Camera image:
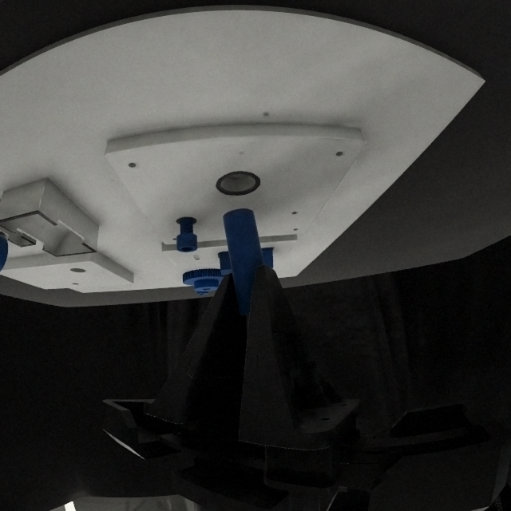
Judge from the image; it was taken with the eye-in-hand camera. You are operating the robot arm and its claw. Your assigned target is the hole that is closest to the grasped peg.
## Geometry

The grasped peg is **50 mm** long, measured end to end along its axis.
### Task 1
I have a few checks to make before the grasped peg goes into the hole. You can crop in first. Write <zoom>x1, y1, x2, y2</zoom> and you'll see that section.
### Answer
<zoom>160, 150, 320, 310</zoom>
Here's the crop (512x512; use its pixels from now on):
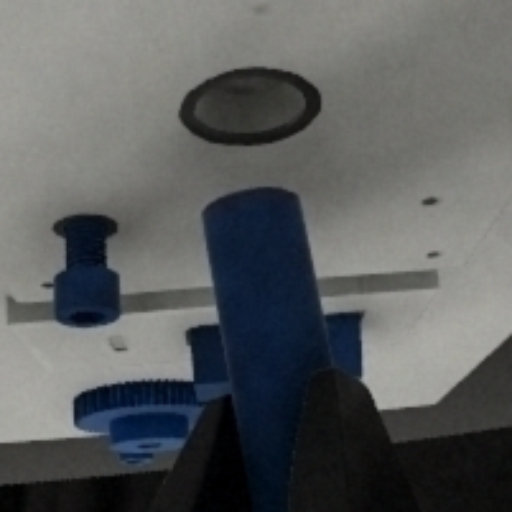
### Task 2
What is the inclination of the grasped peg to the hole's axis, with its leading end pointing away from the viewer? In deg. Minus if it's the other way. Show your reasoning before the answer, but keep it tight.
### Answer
If it were straight, the grasped peg would be seen about 64° from end-on
It's seen about 71° from end-on
Its rear end leans 71 - 64 = 7° away from the viewer, so its leading end points toward the viewer
So: -7
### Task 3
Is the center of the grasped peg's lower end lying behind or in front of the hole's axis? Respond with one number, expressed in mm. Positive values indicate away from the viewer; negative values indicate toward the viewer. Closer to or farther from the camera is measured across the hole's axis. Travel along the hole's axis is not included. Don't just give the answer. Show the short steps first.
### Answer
Leading end at (250, 205), hole at (250, 109)
Gap along the axis ≈ 11.3 mm
Pushed straight in, it lands at (244, 144)
Its miss has a component of 33.7 px away from the viewer
Scale that way ≈ 3.24 px/mm
Offset = 33.7 / 3.24 = 10.4 mm
So: 10.4
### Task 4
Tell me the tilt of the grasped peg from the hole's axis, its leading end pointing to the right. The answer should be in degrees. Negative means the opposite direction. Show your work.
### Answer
Leading end at (250, 205)
30 mm back along its center line: (283, 391)
If it were straight, that would be at (268, 389)
The difference has a component of 14.1 px to the right
At about 6.68 px/mm, that's 14.1 / 6.68 = 2.1 mm
Its rear end leans asin(2.1 / 30) = 4° that way, so its leading end points to the left
So: -4
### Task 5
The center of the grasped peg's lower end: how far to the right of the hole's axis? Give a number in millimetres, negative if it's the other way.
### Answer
-1.4
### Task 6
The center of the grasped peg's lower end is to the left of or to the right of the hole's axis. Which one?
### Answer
Left
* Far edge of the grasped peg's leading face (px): (251, 220)
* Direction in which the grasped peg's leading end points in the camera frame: [-0.18, -0.97, 0.17]
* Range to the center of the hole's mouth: 12.6 cm
